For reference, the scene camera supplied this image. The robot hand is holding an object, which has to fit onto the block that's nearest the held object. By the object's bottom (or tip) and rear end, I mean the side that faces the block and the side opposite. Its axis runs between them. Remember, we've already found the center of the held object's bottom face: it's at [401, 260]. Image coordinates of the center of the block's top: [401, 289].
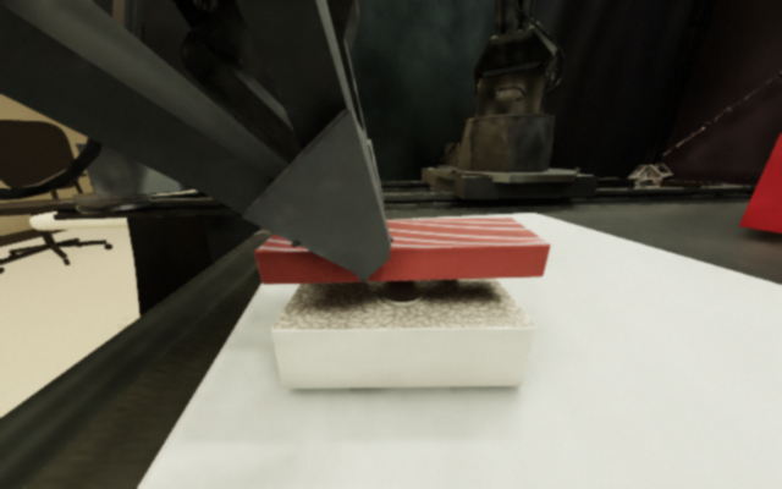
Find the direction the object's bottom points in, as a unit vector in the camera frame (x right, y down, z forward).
[0.02, 0.92, 0.39]

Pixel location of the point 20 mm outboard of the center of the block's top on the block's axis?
[402, 230]

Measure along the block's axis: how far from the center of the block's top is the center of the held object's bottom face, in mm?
10 mm

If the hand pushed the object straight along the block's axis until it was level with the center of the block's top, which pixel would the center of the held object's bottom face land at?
[401, 289]

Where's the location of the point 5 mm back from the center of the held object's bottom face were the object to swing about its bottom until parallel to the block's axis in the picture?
[401, 245]

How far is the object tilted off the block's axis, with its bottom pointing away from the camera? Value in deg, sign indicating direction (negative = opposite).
4

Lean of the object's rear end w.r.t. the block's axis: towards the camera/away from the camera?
Towards

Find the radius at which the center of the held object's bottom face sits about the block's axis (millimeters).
0
